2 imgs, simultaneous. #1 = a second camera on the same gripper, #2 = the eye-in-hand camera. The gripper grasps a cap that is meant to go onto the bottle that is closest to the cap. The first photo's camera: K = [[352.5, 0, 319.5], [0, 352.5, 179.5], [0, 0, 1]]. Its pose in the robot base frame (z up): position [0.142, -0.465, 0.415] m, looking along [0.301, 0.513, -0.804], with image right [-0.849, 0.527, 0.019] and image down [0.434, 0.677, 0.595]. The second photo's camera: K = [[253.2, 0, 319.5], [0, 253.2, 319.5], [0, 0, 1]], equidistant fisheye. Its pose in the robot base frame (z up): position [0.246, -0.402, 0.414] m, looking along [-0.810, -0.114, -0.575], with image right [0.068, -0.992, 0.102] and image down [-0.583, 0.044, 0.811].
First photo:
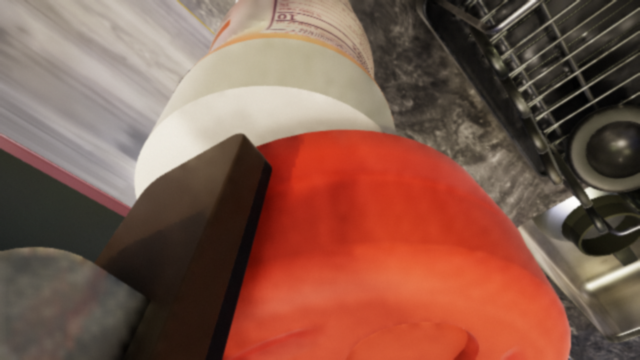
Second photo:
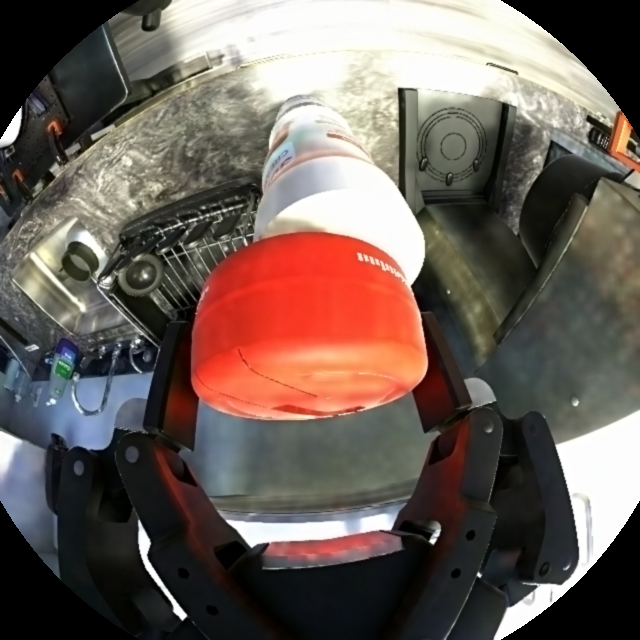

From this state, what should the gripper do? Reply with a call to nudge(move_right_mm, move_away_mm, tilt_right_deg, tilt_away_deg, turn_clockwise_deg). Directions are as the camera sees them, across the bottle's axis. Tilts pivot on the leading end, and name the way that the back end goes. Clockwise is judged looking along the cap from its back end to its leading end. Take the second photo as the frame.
nudge(14.9, -5.5, 1, -5, 0)
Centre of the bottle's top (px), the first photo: (275,209)
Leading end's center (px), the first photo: (332,265)
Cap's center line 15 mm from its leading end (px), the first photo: (341,320)
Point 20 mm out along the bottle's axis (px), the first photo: (267,273)
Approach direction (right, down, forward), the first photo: [-0.02, -0.59, 0.80]
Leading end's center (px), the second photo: (304,313)
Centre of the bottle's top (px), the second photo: (339,273)
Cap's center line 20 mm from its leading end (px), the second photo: (308,366)
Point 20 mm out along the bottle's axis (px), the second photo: (349,317)
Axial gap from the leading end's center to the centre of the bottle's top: 11.8 mm
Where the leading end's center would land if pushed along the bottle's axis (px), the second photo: (302,289)
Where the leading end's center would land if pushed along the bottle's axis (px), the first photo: (330,230)
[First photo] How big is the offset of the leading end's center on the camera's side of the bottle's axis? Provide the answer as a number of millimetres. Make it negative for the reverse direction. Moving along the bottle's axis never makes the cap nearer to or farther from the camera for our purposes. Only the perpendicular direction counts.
-6.8
